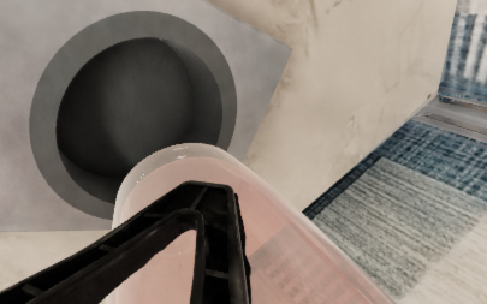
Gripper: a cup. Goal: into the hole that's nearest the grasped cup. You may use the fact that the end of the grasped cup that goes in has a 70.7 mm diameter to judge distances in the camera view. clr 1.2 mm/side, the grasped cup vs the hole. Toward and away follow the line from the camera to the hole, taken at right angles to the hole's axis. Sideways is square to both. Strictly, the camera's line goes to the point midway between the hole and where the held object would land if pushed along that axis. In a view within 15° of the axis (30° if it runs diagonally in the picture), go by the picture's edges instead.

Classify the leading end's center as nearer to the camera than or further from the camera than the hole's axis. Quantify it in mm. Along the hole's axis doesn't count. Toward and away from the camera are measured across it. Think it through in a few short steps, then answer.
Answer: Leading end at [181, 197], hole at [150, 132]
Gap along the axis ≈ 8.7 mm
Pushed straight in, it lands at [173, 188]
Its miss has a component of 56.4 px further from the camera
Scale that way ≈ 1.77 px/mm
Offset = 56.4 / 1.77 = 31.9 mm
Answer: 31.9 mm further
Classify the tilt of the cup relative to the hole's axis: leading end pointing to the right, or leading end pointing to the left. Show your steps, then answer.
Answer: Leading end at [181, 197]
10 mm back along its center line: [187, 211]
If it were straight, that would be at [192, 209]
The difference has a component of 4.9 px to the left
At about 2.24 px/mm, that's 4.9 / 2.24 = 2.2 mm
Its rear end leans asin(2.2 / 10) = 13° that way, so its leading end points to the right
Answer: right
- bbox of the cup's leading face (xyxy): [115, 141, 241, 241]
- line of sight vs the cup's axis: 44°
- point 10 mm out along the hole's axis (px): [159, 141]
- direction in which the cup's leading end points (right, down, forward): [-0.30, -0.59, 0.75]
